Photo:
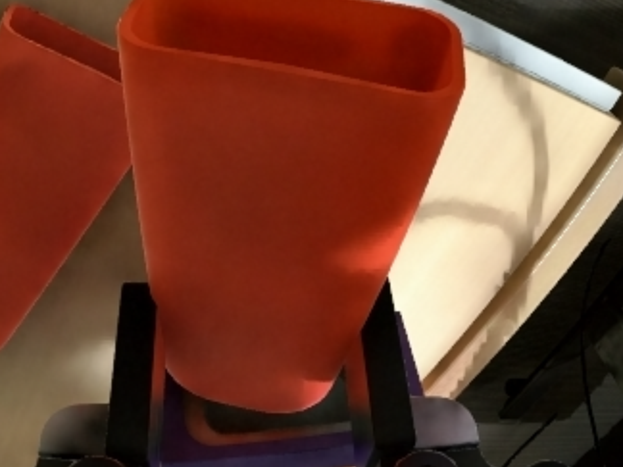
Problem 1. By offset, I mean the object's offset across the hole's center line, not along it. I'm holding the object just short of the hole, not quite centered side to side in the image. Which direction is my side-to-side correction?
Rightward.
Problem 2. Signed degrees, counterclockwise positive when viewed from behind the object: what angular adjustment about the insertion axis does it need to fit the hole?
+19
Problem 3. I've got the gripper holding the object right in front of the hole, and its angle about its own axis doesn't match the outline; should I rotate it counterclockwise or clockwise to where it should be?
Rotate it 19° counterclockwise.
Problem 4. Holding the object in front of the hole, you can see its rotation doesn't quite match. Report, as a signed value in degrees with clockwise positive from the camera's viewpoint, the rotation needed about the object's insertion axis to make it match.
-19 degrees
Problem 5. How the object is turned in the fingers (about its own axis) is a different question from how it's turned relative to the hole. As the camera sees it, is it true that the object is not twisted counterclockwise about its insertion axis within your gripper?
Yes
